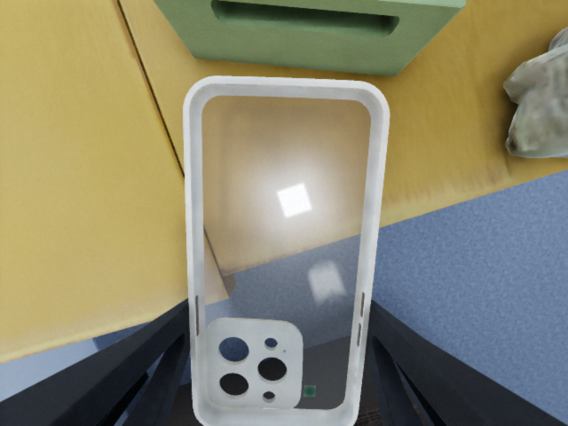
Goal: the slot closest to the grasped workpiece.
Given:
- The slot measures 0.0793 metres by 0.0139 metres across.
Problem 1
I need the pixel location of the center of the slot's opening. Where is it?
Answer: (304, 20)

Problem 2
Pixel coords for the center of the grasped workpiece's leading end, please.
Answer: (287, 80)

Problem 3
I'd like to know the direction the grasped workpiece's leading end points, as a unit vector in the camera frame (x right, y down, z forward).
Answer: [0.03, -0.98, -0.17]

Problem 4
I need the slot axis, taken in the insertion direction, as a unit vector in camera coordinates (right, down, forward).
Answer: [0.09, -0.99, -0.11]

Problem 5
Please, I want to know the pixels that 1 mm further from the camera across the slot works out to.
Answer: 1.6

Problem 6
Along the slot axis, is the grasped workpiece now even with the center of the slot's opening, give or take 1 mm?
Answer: no

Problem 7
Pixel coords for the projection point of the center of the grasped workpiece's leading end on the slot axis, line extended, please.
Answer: (296, 101)

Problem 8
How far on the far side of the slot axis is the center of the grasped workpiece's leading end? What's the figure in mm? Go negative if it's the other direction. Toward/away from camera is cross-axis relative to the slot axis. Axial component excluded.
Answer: -20.4

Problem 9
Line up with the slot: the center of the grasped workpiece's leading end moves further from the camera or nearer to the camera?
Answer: further

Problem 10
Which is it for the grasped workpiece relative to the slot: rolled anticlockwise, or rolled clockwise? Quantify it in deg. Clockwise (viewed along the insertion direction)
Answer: 0°

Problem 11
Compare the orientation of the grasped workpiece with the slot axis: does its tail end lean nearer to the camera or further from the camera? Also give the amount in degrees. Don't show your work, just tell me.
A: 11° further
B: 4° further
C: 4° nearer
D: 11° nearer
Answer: B

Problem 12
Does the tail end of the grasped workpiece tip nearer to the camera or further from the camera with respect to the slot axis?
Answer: further

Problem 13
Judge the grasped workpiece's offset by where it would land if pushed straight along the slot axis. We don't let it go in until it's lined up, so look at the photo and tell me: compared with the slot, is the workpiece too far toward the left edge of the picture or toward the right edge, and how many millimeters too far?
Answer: Toward the left edge, 4.7 mm

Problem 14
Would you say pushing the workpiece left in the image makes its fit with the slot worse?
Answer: Yes

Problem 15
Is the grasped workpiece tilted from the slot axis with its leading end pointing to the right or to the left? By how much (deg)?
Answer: 3° left
